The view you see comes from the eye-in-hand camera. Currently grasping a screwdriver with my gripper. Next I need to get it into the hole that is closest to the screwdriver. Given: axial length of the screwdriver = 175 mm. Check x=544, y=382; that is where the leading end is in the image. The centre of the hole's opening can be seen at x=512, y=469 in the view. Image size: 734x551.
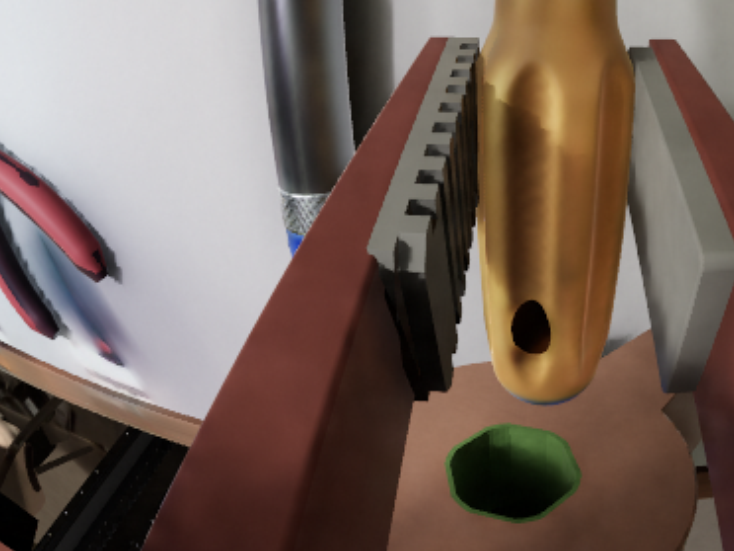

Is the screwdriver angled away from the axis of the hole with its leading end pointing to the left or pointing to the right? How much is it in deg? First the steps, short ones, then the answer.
Leading end at x=544, y=382
50 mm back along its center line: x=553, y=95
If it were straight, that would be at x=546, y=90
The difference has a component of 7.0 px to the right
At about 7.67 px/mm, that's 7.0 / 7.67 = 0.9 mm
Its rear end leans asin(0.9 / 50) = 1° that way, so its leading end points to the left
So: 1 degree left
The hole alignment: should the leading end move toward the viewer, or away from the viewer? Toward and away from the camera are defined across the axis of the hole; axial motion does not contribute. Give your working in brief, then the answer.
Leading end at x=544, y=382, hole at x=512, y=469
Gap along the axis ≈ 15.1 mm
Pushed straight in, it lands at x=543, y=440
Its miss has a component of 28.8 px away from the viewer
Scale that way ≈ 4.02 px/mm
Offset = 28.8 / 4.02 = 7.2 mm
So: toward
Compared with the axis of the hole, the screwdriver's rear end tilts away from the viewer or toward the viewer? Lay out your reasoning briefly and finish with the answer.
If it were straight, the screwdriver would be seen about 48° from end-on
It's seen about 45° from end-on
Its rear end leans 48 - 45 = 3° toward the viewer, so its leading end points away from the viewer
So: toward
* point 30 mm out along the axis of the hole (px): x=507, y=341
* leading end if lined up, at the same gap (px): x=509, y=412
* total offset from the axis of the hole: 9.1 mm
